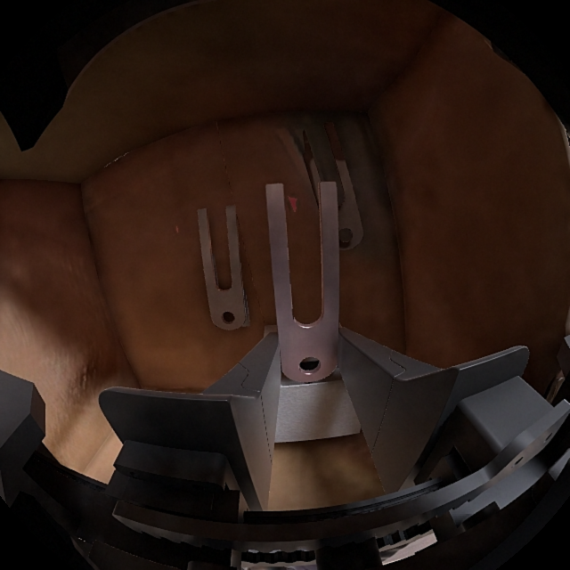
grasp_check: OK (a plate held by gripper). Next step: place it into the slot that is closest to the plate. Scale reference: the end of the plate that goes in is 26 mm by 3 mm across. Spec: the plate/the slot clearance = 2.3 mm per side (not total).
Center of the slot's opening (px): [305, 366]
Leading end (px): [309, 380]
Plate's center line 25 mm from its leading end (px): [308, 335]
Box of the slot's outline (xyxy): [276, 359, 335, 372]
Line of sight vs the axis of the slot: 54°
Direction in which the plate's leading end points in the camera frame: [0.07, 0.95, 0.29]
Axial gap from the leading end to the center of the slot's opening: 0.9 mm
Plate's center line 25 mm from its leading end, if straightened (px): [307, 335]
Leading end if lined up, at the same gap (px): [305, 364]
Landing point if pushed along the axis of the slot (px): [309, 381]

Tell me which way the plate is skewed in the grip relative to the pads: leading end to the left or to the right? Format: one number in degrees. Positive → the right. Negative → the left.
1

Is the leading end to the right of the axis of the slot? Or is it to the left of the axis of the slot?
Right

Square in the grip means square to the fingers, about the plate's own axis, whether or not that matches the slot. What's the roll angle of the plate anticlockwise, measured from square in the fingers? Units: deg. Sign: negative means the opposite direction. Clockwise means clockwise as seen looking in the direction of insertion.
0

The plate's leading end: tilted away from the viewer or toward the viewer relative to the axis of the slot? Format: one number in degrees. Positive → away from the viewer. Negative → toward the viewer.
1

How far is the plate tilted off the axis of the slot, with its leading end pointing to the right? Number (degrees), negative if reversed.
-1

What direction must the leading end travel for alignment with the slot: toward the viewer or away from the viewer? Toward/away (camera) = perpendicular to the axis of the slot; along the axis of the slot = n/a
Away

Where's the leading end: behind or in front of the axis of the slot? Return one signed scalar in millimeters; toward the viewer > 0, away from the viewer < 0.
13.4
